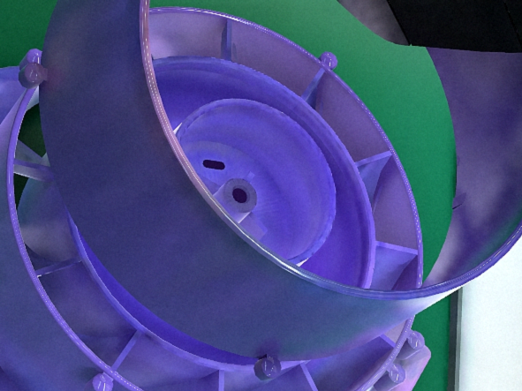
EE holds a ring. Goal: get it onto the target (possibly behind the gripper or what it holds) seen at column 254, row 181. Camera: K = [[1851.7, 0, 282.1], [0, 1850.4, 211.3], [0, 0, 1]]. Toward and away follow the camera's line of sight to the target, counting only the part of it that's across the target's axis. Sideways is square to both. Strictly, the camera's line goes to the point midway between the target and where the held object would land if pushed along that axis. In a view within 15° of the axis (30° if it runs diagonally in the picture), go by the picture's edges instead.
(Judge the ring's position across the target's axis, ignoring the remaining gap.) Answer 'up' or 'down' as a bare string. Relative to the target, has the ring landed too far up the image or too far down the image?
up
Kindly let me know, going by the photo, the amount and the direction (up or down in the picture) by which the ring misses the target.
Up, 9 mm
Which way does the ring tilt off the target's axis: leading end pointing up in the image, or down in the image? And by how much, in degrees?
6.5° up
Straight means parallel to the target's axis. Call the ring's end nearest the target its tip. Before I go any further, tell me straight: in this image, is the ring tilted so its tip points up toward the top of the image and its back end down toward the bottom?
Yes
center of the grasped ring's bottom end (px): x=263, y=124
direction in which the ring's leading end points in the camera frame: [-0.49, 0.27, 0.83]
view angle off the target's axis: 36.6°
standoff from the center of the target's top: 14 mm
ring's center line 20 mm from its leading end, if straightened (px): x=298, y=90
